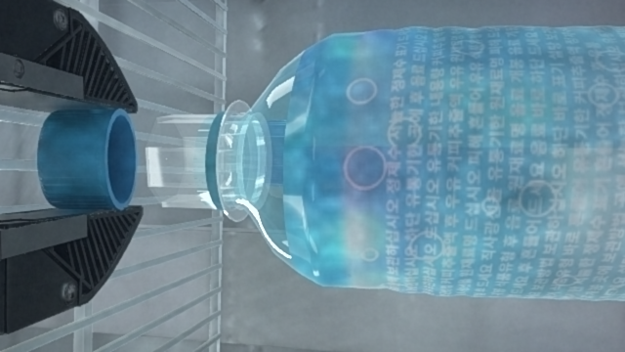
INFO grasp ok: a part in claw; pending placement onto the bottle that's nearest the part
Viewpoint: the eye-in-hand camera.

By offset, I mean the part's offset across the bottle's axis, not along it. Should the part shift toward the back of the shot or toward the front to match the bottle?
Toward the front
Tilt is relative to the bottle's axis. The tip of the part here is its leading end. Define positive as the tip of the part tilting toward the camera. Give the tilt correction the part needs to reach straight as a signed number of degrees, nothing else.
13
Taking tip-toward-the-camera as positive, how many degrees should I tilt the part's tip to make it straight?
13 degrees
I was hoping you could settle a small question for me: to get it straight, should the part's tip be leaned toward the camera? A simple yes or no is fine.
Yes
